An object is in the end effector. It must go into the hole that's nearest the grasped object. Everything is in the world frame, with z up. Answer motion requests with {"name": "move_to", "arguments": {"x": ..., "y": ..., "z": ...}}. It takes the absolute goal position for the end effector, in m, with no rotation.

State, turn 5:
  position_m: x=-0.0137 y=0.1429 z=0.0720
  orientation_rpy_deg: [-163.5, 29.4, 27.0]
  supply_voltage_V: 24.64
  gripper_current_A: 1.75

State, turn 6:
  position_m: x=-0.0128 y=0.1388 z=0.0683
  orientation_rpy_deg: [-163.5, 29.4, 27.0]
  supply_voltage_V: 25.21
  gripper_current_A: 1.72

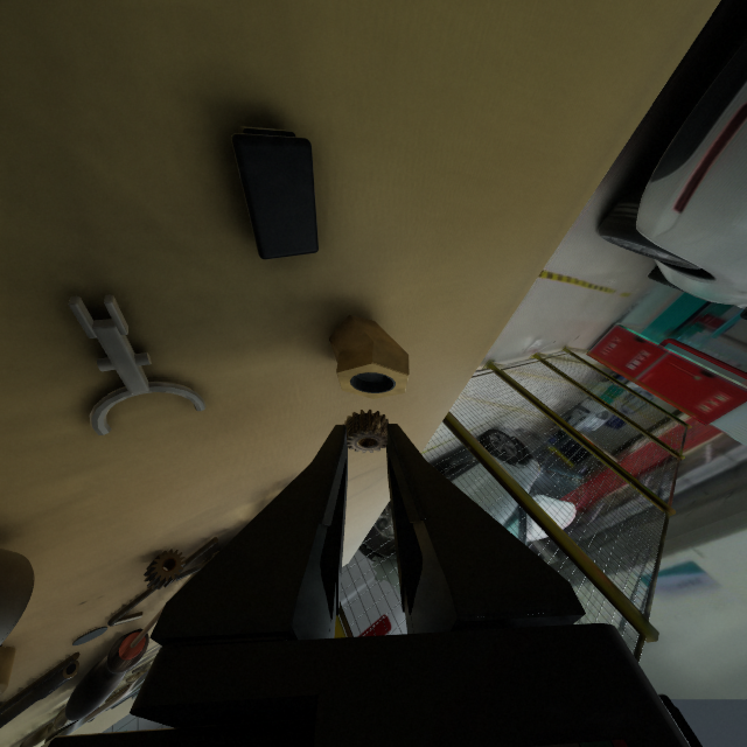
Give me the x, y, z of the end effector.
x=-0.0128 y=0.1388 z=0.0683
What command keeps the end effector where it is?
{"name": "move_to", "arguments": {"x": -0.0128, "y": 0.1388, "z": 0.0683}}
